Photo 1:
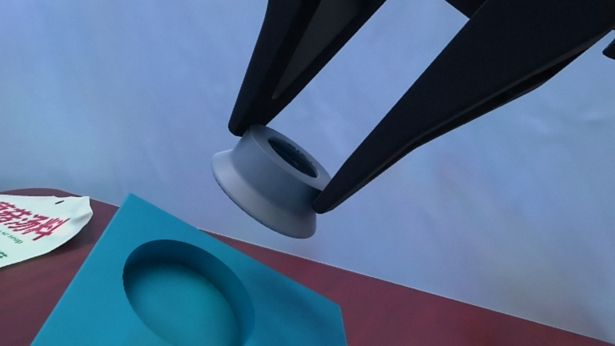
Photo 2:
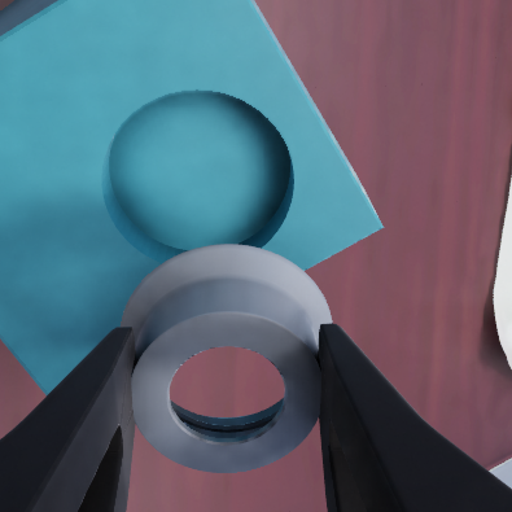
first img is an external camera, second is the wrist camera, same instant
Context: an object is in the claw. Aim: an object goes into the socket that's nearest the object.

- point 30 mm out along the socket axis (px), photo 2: (190, 247)
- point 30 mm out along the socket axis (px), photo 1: (252, 215)
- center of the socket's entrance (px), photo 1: (193, 292)
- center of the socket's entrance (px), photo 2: (198, 183)
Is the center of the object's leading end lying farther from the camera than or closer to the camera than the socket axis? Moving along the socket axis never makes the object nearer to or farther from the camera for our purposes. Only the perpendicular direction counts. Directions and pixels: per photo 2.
farther
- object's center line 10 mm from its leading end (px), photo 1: (283, 169)
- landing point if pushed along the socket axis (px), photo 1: (216, 258)
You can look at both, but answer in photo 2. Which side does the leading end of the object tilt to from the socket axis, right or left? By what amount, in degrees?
0.4° left
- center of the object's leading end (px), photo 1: (264, 194)
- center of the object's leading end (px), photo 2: (227, 337)
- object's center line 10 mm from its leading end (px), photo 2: (227, 375)
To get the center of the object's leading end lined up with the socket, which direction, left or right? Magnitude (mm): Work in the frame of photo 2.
7.2 mm left
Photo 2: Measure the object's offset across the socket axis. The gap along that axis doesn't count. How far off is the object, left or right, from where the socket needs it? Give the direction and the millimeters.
7.2 mm right
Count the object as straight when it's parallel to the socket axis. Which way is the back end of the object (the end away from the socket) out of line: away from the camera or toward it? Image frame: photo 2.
Away from the camera
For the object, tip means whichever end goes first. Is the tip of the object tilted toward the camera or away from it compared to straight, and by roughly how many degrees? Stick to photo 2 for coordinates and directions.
Toward the camera, 2.4°
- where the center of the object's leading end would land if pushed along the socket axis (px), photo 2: (227, 263)
